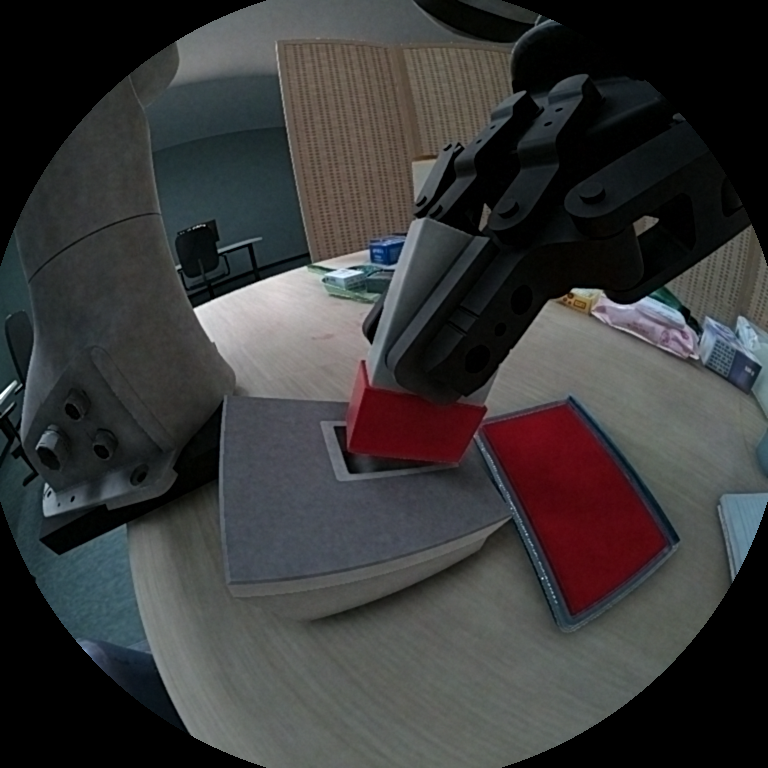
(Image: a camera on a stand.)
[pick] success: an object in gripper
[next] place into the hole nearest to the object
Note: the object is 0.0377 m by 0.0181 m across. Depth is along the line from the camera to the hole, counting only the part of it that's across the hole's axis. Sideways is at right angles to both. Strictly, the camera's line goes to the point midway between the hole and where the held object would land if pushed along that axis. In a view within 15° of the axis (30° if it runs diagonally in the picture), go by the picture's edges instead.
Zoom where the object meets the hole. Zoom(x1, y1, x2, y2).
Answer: zoom(280, 310, 490, 520)
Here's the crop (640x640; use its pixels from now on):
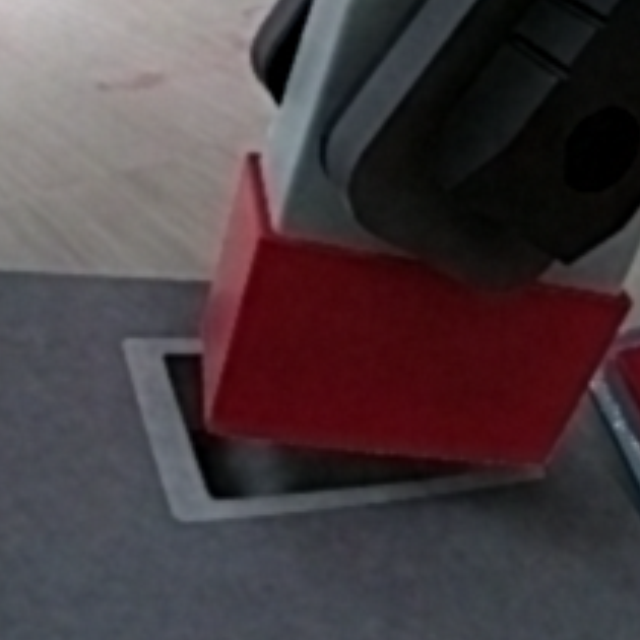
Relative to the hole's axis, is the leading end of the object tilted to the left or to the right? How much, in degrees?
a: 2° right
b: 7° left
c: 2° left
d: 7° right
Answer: d
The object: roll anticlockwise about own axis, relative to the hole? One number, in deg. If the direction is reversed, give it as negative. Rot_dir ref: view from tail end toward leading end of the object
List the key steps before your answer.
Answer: Across its leading end, its midline runs from (202, 375) to (521, 414)
Matched to the hole, that would run from (211, 408) to (502, 386)
So it's rolled about 16° clockwise
Answer: -16
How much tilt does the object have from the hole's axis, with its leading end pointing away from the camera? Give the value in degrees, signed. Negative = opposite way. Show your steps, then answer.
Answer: If it were straight, the object would be seen about 51° from end-on
It's seen about 55° from end-on
Its tail end leans 55 - 51 = 4° further from the camera, so its leading end points nearer to the camera
Answer: -4
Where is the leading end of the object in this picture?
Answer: (372, 398)
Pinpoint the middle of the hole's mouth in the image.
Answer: (346, 415)
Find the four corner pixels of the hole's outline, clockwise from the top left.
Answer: (160, 352), (443, 351), (516, 467), (209, 501)
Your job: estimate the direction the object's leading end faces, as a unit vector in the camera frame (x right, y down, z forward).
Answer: [-0.27, 0.86, 0.43]
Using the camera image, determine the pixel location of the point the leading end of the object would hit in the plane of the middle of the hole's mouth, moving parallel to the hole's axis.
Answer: (354, 428)
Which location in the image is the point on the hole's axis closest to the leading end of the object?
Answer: (363, 385)
